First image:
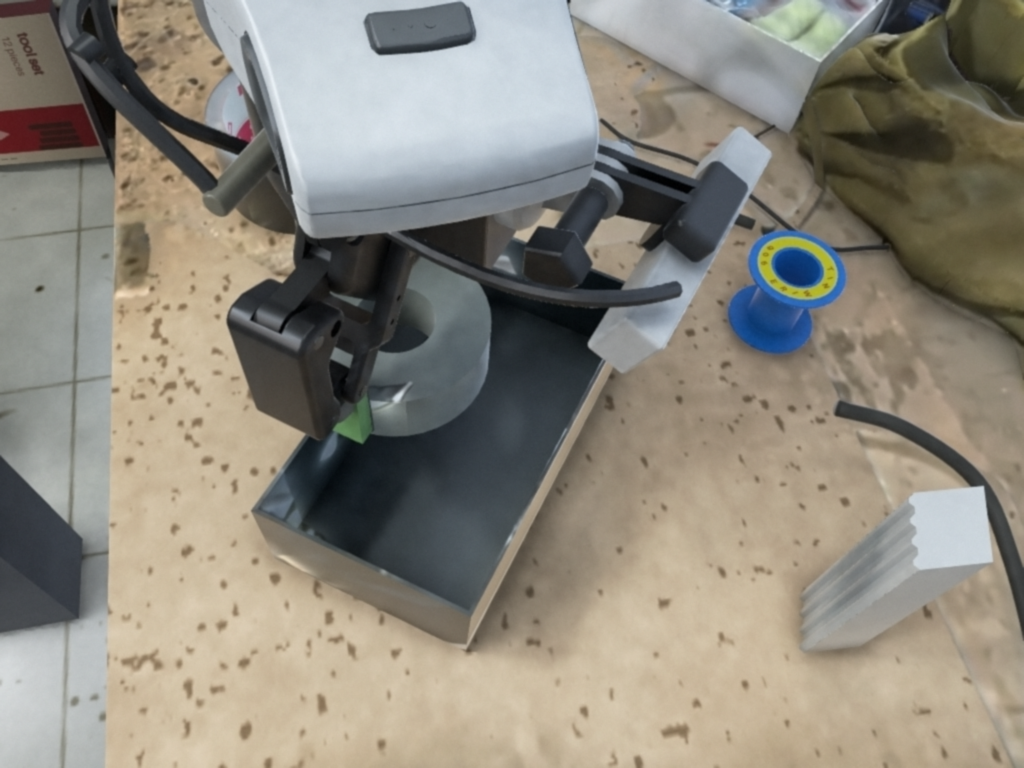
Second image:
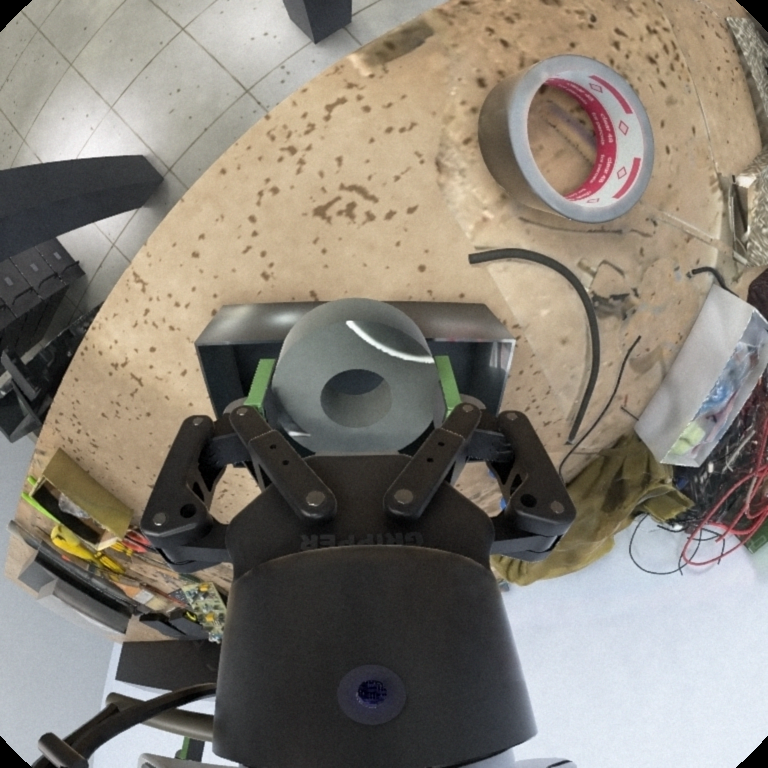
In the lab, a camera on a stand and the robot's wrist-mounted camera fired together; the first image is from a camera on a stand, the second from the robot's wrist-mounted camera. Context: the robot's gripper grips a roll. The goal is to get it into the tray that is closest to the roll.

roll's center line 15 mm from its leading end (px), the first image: (396, 337)
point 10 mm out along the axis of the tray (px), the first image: (466, 377)
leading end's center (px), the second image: (355, 368)
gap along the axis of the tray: 5.2 mm
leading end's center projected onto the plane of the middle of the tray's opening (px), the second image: (354, 363)
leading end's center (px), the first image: (398, 356)
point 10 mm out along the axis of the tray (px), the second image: (359, 422)
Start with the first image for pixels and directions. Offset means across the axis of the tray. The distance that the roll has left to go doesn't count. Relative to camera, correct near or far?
Near
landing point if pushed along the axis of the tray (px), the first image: (398, 362)
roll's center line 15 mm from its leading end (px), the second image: (355, 384)
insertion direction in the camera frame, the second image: [-0.09, -0.55, 0.83]
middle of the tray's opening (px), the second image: (358, 411)
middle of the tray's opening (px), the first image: (466, 389)
